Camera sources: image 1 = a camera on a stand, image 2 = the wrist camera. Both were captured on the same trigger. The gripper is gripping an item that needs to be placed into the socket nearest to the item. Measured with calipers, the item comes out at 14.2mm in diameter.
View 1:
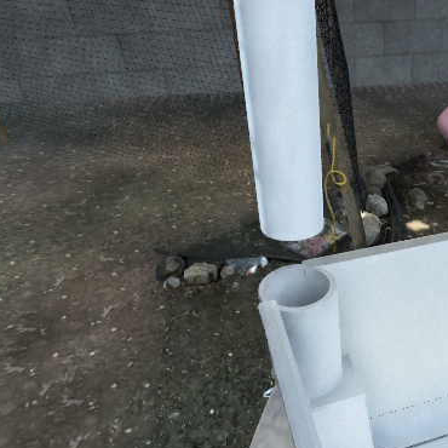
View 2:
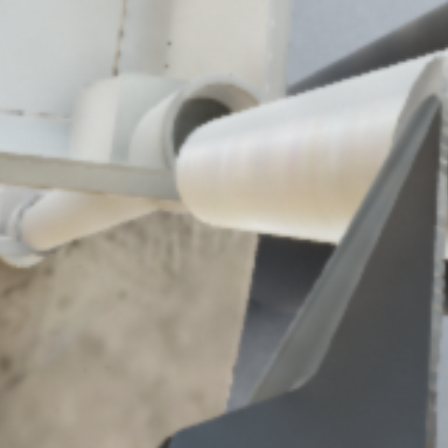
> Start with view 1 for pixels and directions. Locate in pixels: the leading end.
(292, 227)

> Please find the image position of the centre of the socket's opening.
(297, 286)

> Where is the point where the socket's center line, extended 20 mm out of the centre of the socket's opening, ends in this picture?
(288, 210)

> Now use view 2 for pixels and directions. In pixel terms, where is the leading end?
(224, 171)

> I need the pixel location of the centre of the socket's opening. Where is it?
(220, 135)

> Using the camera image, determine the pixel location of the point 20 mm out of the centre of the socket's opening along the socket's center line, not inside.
(252, 119)

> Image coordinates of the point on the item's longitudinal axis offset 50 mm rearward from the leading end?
(302, 165)

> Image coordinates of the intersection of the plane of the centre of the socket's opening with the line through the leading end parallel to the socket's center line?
(206, 178)

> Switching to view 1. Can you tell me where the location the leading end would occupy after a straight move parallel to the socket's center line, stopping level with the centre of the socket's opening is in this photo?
(297, 269)

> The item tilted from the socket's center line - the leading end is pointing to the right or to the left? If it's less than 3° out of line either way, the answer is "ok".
ok

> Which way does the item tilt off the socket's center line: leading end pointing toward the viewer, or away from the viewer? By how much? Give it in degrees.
Toward, 5°

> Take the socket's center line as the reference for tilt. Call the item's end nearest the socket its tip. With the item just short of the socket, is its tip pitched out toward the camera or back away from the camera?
Out toward the camera

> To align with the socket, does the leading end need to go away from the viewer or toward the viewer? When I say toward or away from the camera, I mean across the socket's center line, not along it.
Toward

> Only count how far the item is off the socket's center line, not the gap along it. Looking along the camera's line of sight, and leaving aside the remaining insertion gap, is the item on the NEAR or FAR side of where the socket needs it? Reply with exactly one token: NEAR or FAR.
FAR

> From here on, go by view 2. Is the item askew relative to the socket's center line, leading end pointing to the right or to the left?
Right

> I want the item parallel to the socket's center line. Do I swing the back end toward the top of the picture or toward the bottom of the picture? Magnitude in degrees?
Up, 4°

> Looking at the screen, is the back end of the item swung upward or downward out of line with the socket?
downward
